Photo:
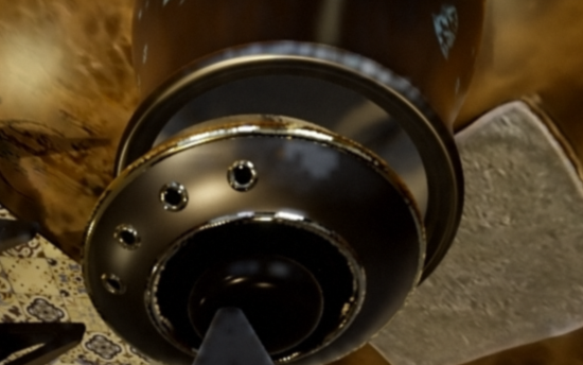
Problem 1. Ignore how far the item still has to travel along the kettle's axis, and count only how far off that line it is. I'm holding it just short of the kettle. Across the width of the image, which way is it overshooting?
To the left.
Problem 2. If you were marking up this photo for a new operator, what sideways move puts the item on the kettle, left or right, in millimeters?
Right, 6.9 mm
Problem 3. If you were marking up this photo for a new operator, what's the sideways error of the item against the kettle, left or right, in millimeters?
Left, 6.9 mm
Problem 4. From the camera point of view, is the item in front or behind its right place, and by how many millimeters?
Behind, 1.2 mm
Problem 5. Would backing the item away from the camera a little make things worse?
Yes
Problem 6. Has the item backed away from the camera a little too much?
Yes
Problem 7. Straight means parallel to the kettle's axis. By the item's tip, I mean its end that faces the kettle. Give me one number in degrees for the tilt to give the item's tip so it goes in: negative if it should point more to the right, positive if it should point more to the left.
-10°
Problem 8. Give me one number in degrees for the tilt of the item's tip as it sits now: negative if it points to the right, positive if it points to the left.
+10°
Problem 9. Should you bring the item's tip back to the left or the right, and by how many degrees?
The right, 10°
